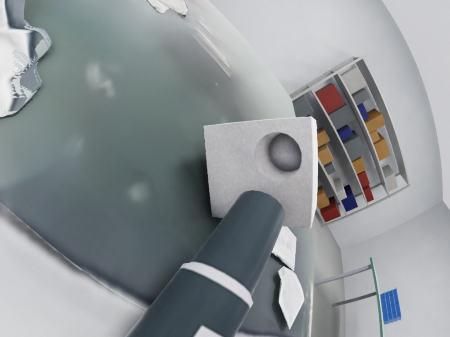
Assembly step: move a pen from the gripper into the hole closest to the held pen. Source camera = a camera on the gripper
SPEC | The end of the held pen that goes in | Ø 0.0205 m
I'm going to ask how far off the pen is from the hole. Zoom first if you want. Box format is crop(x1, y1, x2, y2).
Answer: crop(130, 57, 410, 337)
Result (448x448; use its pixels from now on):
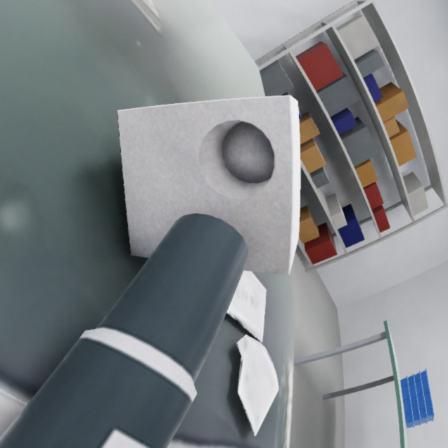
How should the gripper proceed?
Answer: Swing the pen's back end 23 deg toward the top of the picture, pivoting on its leading end. Shift the pen 0.0016 m left and 0.0171 m toward the top of the picture. Then push it straight in.
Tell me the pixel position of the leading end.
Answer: (208, 246)
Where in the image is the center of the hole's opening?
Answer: (235, 160)
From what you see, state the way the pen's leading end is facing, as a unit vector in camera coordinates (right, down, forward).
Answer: [0.48, -0.54, 0.69]
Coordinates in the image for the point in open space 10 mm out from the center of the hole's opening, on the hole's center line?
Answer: (226, 164)
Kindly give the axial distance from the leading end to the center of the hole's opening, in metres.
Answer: 0.0265
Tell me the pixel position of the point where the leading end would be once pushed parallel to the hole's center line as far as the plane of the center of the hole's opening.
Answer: (237, 214)
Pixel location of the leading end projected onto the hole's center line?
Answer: (205, 174)
